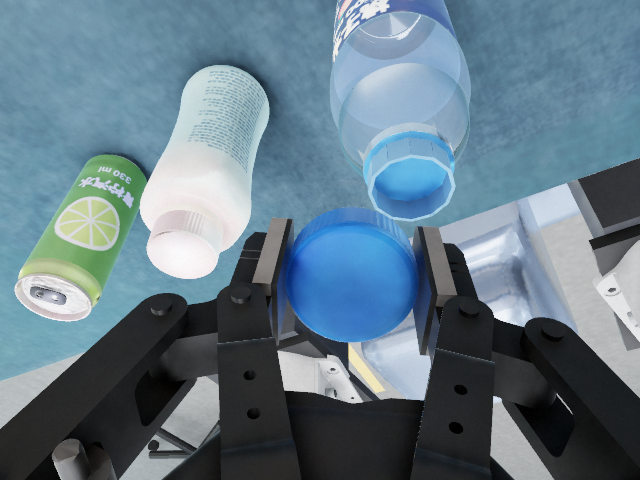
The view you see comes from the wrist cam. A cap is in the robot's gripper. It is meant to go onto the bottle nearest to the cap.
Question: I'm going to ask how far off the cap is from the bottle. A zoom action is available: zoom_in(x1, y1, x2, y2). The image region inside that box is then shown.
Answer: zoom_in(190, 60, 500, 370)
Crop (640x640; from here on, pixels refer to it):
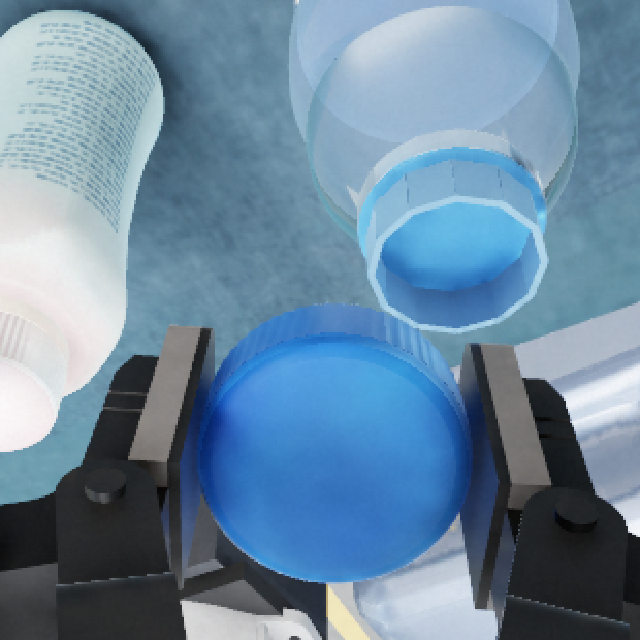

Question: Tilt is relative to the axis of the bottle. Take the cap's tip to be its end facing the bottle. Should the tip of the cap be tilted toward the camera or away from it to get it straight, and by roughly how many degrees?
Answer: Toward the camera, 24°

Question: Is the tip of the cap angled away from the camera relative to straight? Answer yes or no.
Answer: yes

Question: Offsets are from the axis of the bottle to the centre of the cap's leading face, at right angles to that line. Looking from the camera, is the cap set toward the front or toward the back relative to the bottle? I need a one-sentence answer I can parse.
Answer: It is set toward the front.

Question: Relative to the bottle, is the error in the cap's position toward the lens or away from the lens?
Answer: Toward the lens

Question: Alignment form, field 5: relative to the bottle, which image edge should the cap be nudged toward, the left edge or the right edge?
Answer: Right edge

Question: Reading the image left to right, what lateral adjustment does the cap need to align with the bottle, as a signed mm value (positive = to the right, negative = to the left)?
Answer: +23.1 mm

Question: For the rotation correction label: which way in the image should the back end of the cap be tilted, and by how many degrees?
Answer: Left, 2°

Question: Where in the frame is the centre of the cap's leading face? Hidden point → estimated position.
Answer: (333, 425)

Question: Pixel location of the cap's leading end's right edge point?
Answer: (464, 414)

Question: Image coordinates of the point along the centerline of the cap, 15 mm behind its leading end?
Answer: (334, 469)

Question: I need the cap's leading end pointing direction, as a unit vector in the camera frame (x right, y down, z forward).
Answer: [0.06, -0.36, 0.93]

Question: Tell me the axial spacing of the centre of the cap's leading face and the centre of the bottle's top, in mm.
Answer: 49.4 mm

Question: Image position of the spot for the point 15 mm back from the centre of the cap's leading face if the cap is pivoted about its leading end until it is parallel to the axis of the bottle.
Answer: (334, 502)

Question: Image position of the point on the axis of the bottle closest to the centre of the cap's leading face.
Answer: (484, 465)
